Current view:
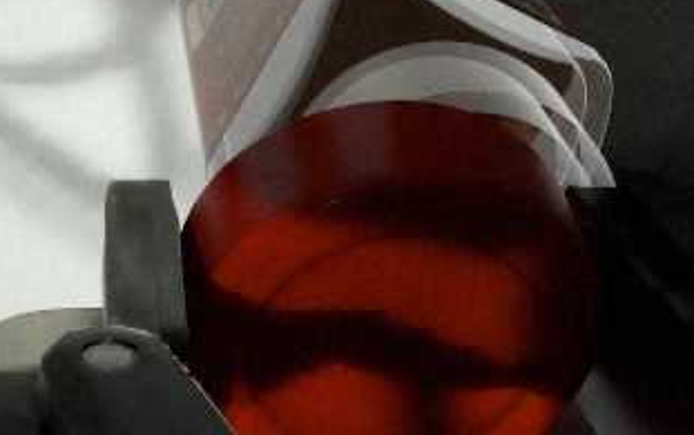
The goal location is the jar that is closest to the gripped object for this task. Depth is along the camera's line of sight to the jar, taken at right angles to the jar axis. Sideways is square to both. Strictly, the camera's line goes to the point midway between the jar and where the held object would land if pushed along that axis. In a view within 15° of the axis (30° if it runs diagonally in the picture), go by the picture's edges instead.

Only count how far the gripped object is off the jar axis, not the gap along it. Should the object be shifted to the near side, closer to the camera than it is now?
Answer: No

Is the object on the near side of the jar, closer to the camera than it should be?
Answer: Yes

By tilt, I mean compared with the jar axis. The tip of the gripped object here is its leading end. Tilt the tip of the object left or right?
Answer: Left

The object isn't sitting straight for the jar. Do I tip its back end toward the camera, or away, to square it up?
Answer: Toward

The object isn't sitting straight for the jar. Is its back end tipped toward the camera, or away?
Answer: Away

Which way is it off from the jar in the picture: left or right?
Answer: Left
